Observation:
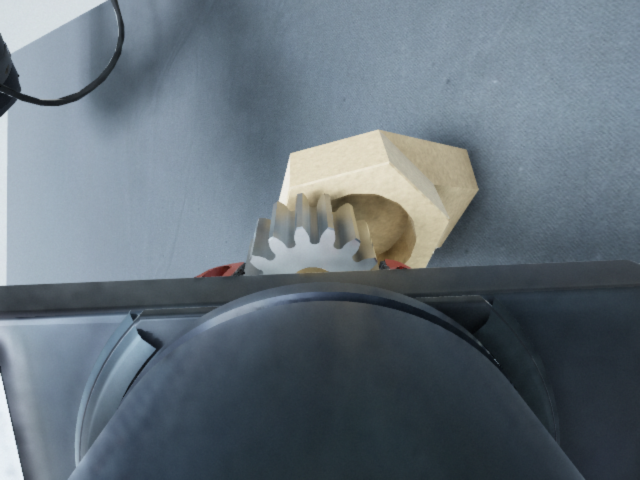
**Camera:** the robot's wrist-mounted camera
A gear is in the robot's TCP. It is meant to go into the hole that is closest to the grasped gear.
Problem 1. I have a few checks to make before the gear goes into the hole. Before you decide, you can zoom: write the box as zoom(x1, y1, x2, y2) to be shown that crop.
zoom(170, 60, 520, 410)
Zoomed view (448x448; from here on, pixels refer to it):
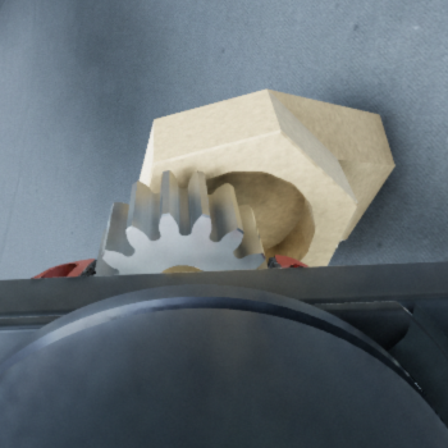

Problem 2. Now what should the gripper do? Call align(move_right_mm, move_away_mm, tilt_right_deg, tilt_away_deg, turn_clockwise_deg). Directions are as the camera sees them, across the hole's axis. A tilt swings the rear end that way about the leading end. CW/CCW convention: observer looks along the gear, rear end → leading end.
align(16.9, 6.3, -1, 9, 0)

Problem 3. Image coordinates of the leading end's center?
[180, 240]

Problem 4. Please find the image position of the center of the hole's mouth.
[240, 234]

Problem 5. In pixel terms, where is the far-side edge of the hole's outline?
[244, 289]

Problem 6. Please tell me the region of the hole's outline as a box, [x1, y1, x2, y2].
[166, 171, 315, 288]

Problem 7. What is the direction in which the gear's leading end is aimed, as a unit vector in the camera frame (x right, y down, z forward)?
[-0.03, -0.48, 0.88]

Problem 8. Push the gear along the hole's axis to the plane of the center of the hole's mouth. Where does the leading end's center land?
[180, 223]

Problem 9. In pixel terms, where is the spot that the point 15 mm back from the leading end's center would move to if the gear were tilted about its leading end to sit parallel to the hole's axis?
[182, 277]

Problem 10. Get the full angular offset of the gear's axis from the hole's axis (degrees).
9°
